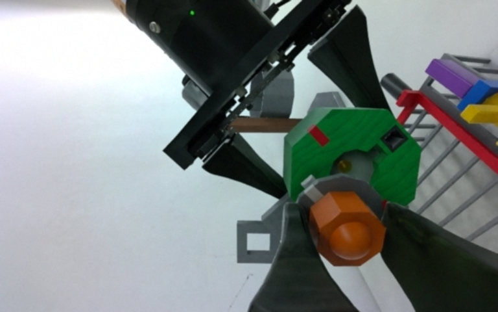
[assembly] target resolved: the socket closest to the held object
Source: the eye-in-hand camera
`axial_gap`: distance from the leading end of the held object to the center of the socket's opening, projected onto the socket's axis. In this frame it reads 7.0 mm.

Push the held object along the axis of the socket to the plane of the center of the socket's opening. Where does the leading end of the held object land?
(324, 195)
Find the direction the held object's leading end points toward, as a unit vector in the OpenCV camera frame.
[0.00, -0.34, 0.94]
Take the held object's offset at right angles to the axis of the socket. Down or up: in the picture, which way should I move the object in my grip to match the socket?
up
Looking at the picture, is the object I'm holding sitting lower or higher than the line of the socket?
lower
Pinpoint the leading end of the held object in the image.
(328, 200)
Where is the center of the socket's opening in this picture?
(354, 173)
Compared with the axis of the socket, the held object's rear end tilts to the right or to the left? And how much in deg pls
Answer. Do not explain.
Right, 1 degree
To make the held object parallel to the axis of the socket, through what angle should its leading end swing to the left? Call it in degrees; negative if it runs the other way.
-1
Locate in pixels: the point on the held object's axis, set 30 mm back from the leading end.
(349, 237)
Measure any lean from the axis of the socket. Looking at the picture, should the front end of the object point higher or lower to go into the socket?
lower
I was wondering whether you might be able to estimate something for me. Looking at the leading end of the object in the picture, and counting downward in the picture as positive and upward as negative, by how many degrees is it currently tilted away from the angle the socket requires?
-9°
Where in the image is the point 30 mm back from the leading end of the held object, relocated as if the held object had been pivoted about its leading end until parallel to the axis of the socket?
(349, 227)
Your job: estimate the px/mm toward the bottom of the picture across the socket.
1.9
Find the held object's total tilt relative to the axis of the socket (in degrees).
9 degrees
